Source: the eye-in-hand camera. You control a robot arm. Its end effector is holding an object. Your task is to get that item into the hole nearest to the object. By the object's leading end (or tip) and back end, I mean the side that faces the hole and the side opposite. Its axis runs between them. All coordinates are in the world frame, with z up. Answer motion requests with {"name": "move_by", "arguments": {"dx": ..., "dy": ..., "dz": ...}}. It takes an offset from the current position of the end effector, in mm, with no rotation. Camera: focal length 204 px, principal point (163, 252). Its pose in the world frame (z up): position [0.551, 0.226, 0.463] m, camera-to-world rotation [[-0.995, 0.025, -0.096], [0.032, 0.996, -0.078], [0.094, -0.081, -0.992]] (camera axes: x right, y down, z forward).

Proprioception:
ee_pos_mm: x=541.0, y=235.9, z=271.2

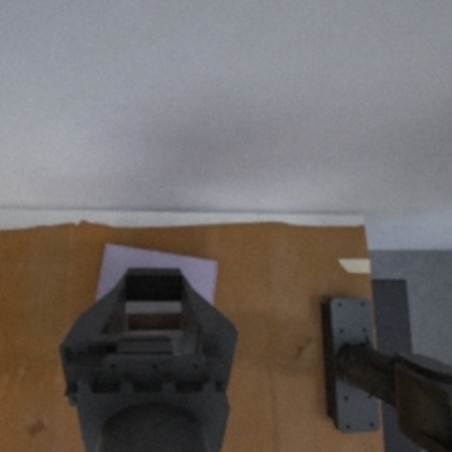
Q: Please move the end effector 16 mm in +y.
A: {"name": "move_by", "arguments": {"dx": 0.0, "dy": 16.0, "dz": 0.0}}
